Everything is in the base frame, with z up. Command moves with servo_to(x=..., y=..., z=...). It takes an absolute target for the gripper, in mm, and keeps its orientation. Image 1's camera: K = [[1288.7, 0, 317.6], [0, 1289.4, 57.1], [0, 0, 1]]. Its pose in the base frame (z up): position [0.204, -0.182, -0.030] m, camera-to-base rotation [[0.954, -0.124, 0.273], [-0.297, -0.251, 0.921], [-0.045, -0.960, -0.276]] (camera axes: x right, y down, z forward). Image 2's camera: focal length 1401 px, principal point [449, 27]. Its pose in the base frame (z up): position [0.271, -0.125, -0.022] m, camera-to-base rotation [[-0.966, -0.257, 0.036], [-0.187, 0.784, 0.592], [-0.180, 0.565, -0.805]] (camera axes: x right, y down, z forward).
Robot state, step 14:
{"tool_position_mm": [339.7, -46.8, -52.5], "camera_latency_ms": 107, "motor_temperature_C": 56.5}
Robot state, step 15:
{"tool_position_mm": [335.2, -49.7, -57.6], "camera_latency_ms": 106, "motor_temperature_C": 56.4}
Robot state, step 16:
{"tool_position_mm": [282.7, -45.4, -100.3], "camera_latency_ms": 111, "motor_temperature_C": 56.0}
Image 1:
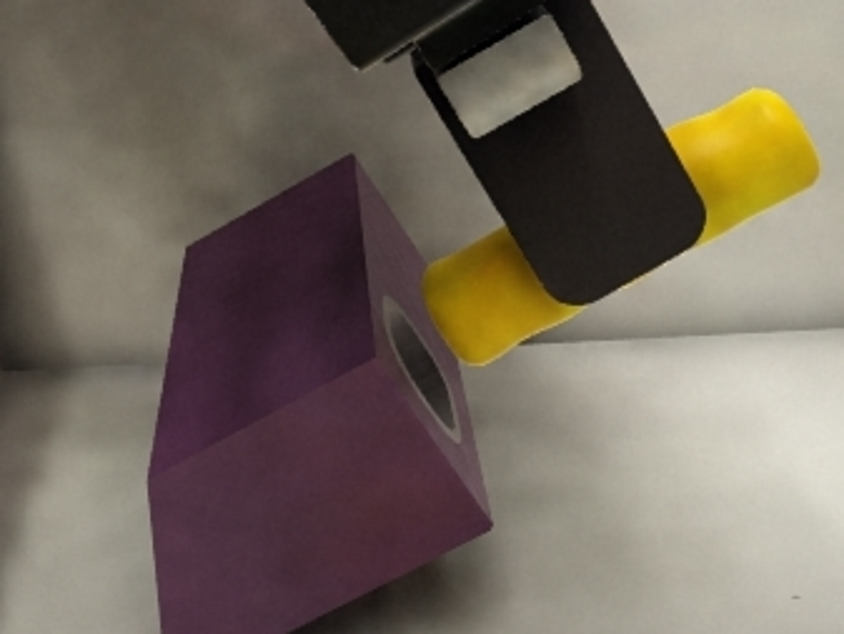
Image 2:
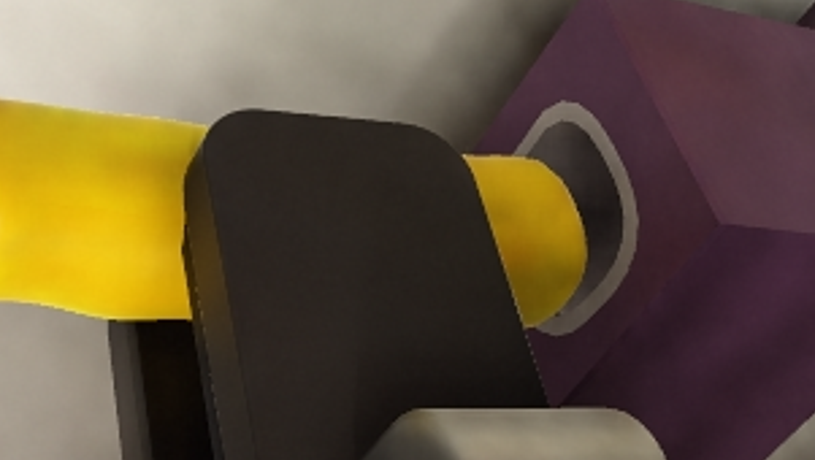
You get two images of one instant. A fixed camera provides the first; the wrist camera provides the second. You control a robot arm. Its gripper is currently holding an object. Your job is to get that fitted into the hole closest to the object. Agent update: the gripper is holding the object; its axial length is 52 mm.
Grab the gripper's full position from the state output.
[282.7, -45.4, -100.3]
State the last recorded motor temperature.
56.0 C
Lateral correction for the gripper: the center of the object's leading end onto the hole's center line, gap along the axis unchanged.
servo_to(x=287.1, y=-42.4, z=-106.1)
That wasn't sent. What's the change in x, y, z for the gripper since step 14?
[-57.0, 1.4, -47.8]
